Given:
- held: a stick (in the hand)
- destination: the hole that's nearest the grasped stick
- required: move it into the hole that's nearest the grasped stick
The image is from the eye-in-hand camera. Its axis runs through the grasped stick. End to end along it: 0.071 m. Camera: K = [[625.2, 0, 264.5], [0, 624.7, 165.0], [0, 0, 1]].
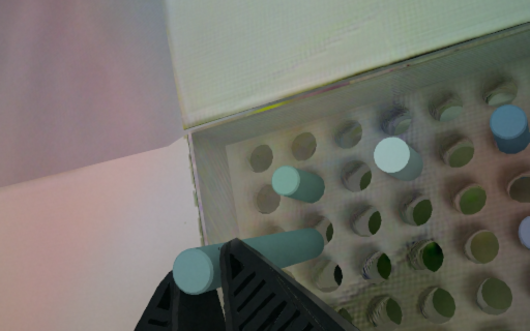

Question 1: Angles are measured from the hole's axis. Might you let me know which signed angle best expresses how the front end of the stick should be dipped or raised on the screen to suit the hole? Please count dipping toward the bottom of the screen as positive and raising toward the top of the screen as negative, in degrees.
+5°

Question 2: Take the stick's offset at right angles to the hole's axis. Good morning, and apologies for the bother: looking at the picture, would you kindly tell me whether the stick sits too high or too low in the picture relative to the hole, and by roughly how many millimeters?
Too low, by 3.6 mm

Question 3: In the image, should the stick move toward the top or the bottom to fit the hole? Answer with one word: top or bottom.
top

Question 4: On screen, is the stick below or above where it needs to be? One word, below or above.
below

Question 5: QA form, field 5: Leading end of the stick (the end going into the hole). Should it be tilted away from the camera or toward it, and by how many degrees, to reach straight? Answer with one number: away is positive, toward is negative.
-4°

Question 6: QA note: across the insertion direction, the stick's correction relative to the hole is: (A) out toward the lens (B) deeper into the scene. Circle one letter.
A
